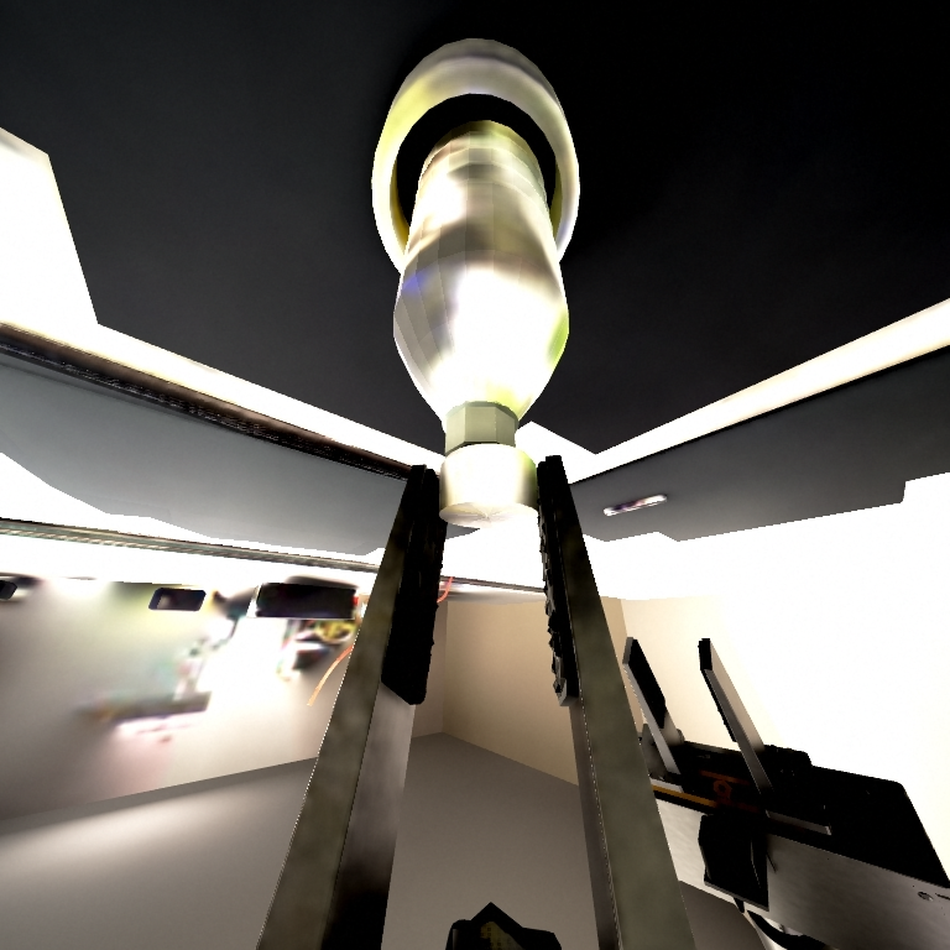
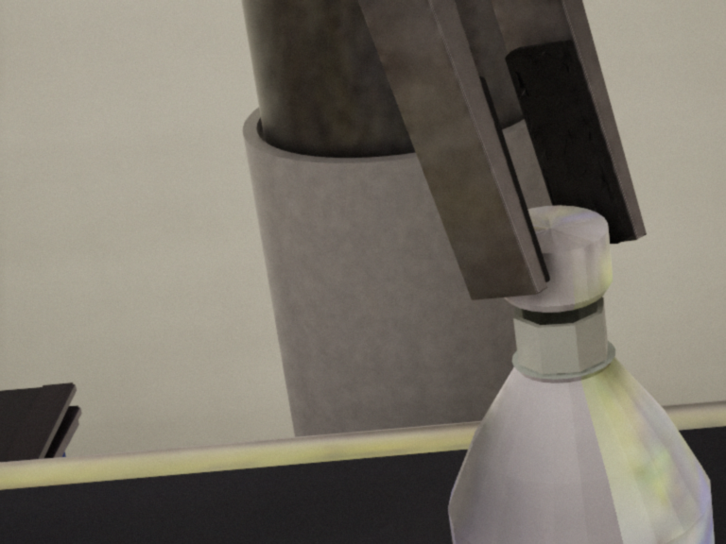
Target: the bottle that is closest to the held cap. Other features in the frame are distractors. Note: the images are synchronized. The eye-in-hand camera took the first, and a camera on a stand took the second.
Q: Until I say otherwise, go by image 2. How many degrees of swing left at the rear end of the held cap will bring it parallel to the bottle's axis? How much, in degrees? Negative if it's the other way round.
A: +2

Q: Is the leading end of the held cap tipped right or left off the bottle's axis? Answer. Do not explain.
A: Left

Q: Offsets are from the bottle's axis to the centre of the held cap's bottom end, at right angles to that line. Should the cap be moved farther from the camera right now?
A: No

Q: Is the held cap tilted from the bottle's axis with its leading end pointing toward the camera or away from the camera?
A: Away
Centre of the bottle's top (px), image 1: (480, 460)
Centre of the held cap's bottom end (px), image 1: (488, 464)
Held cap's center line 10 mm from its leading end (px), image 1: (488, 495)
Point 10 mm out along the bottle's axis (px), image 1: (480, 488)
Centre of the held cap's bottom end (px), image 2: (554, 288)
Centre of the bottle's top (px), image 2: (558, 307)
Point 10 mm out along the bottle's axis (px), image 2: (554, 270)
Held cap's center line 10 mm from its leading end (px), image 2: (552, 252)
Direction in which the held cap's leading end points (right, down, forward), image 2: [0.11, 0.90, 0.43]
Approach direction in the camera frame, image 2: [0.14, 0.91, 0.38]
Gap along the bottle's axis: 3 mm
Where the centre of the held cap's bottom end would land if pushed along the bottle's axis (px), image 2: (556, 300)
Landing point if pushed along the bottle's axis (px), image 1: (488, 454)

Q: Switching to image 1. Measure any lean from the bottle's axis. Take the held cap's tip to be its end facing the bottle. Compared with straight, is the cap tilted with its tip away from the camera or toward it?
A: It's tilted with its tip toward the camera.
